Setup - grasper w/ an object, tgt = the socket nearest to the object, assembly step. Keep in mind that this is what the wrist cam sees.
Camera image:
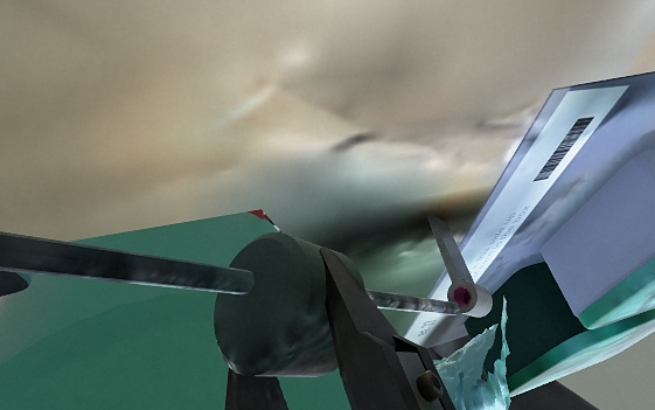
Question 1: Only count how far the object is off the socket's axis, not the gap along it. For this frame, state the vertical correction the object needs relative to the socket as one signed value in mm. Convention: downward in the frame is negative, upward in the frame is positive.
+7.3 mm

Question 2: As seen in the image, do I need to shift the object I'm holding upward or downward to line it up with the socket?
upward

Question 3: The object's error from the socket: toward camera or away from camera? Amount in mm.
Away from camera, 2.2 mm.

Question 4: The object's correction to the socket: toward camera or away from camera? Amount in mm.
Toward camera, 2.2 mm.

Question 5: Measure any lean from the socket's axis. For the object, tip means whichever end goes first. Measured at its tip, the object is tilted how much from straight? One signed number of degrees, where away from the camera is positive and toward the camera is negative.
-2°
